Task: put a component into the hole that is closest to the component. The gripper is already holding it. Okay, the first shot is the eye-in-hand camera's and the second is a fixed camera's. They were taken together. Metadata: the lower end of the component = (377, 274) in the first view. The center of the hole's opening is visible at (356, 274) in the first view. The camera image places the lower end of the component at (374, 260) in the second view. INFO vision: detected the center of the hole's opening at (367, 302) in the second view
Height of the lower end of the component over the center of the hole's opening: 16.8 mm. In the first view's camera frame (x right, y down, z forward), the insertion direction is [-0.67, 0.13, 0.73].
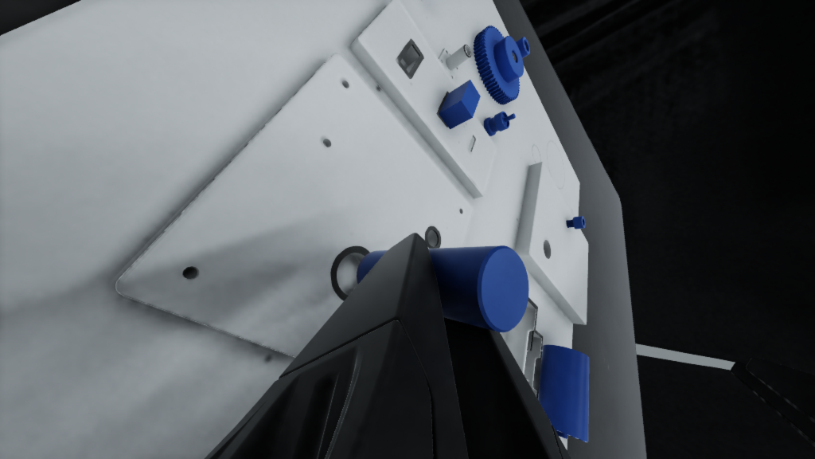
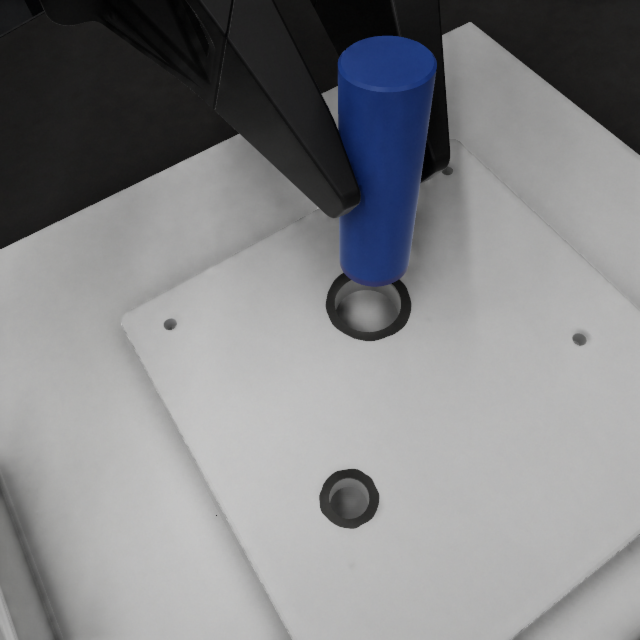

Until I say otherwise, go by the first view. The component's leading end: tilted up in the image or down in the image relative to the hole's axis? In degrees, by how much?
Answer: 3° up

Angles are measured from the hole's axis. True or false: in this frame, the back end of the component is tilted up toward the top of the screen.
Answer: False

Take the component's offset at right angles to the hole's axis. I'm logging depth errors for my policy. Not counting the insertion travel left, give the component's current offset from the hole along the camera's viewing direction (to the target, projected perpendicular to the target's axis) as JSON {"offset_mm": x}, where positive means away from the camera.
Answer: {"offset_mm": -2}

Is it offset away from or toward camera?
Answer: Toward

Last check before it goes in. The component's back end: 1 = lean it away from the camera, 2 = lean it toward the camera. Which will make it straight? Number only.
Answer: 1

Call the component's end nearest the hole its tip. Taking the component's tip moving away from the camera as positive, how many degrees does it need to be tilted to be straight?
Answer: -7°

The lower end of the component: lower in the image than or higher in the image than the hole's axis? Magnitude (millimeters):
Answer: 0 mm

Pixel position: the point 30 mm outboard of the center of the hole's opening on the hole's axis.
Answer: (407, 274)

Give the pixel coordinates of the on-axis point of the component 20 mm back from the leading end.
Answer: (412, 277)

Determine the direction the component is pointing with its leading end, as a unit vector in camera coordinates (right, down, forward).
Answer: [-0.59, 0.09, 0.81]

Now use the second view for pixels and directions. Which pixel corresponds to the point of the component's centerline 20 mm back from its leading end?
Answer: (378, 196)

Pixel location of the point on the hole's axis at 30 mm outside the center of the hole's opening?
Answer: (372, 232)

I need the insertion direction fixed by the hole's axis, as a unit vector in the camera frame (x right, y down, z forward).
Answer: [0.04, 0.47, 0.88]

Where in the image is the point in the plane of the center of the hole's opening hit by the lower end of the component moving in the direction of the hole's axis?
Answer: (371, 297)

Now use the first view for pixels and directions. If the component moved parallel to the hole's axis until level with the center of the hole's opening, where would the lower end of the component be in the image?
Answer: (352, 274)
